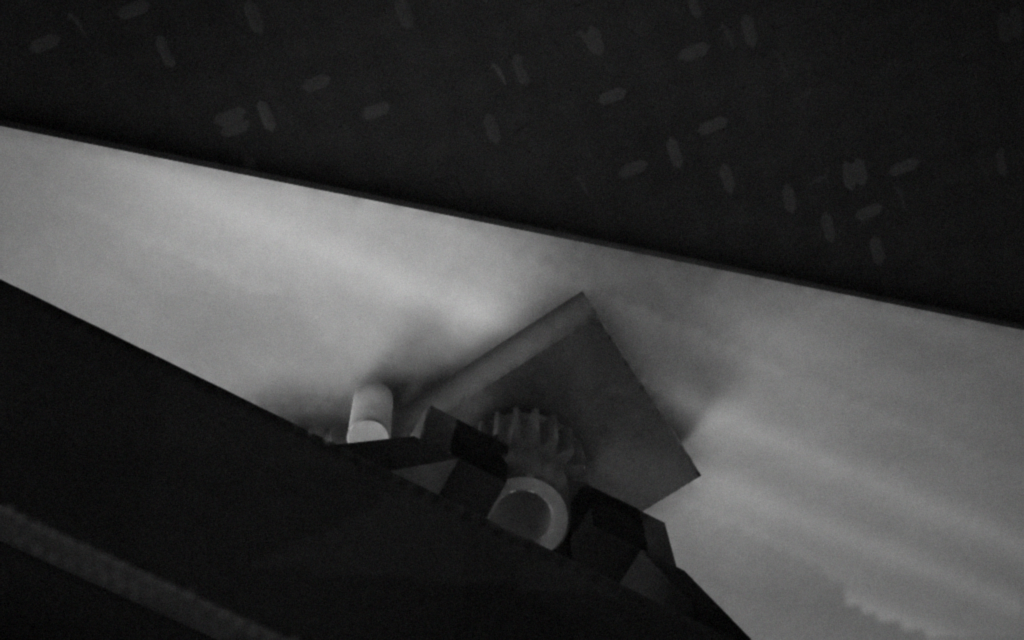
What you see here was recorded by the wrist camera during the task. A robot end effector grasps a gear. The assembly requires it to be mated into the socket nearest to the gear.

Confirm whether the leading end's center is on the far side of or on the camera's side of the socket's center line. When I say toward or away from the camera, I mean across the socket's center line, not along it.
camera's side
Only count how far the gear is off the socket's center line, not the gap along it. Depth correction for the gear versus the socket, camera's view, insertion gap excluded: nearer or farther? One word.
farther
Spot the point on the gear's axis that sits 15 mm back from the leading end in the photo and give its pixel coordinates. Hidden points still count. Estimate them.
(522, 503)
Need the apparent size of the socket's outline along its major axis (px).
133
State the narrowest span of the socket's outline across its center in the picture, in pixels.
120
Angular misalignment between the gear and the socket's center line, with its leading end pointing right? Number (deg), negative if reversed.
+5.3
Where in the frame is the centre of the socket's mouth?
(521, 474)
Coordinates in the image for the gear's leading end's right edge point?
(584, 454)
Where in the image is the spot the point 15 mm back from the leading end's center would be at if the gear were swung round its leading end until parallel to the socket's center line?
(531, 504)
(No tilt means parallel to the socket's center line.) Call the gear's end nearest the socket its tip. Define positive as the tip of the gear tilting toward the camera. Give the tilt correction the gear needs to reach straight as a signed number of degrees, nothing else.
1.9
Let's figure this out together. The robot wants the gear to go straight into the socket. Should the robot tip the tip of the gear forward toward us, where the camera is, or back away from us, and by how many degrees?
Forward toward us, 1.9 degrees.
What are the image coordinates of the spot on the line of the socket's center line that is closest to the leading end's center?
(522, 480)
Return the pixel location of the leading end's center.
(522, 466)
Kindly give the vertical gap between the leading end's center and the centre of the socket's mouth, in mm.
2.8
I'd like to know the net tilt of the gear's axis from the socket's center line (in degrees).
5.6
